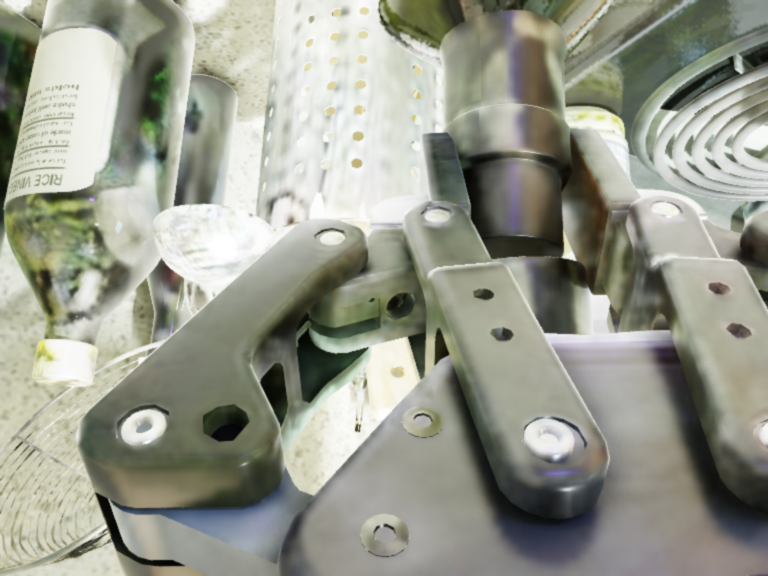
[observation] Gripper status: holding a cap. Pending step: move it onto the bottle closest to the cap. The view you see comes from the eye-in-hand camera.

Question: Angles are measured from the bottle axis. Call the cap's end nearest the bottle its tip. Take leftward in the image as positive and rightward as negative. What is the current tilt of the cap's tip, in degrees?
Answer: 2°
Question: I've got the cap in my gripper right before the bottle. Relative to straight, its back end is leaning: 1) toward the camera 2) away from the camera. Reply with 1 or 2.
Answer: 2
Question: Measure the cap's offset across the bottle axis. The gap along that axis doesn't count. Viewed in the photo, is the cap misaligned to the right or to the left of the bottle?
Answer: Right
